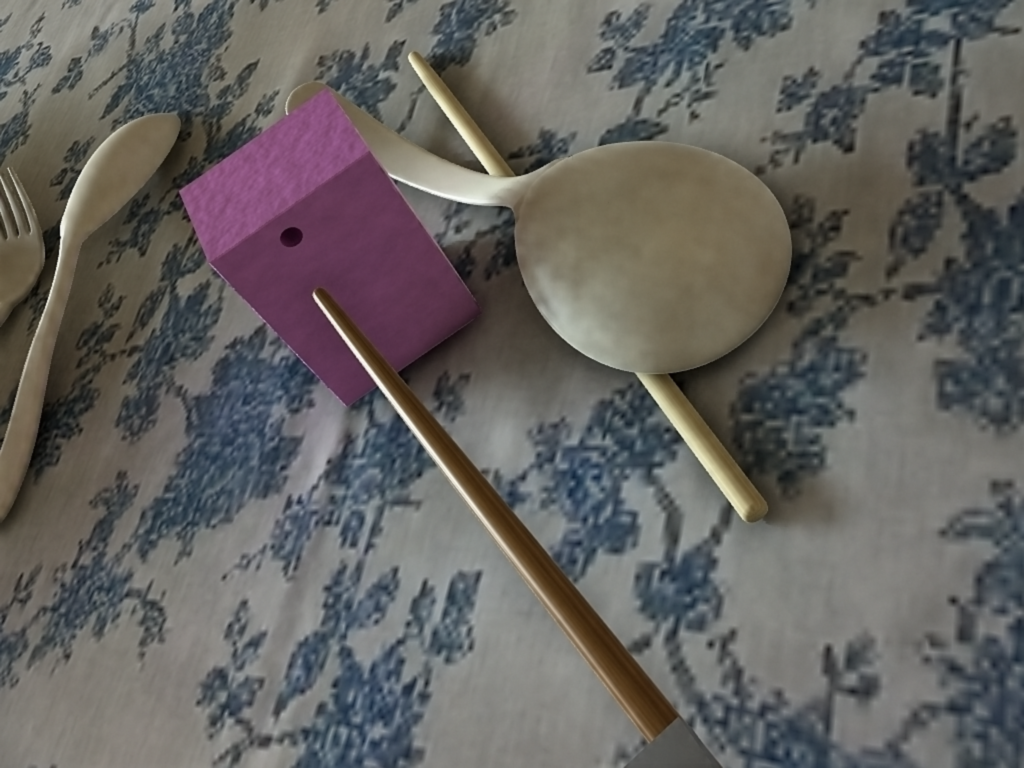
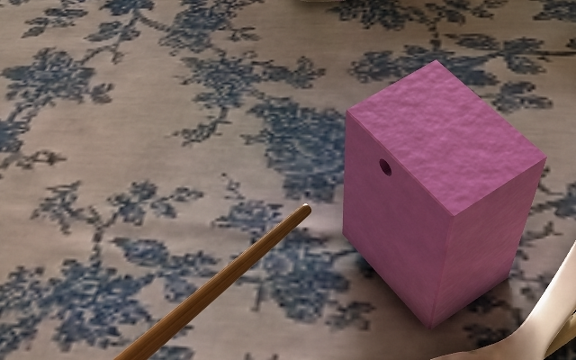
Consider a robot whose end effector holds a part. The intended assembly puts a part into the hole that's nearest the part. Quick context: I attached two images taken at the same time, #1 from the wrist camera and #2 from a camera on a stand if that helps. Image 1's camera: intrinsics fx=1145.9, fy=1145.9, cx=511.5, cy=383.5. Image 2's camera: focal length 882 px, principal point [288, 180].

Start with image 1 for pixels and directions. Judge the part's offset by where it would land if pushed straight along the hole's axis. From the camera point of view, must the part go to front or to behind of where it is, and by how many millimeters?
To behind, 3 mm
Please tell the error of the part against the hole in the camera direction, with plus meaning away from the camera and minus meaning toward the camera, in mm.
-3 mm
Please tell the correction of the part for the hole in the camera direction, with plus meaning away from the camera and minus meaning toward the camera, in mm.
+3 mm
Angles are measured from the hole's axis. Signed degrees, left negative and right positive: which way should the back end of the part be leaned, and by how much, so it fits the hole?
-8°
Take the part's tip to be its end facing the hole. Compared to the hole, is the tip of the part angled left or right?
Left.
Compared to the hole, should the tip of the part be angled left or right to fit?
Right.
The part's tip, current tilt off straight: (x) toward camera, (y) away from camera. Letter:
x
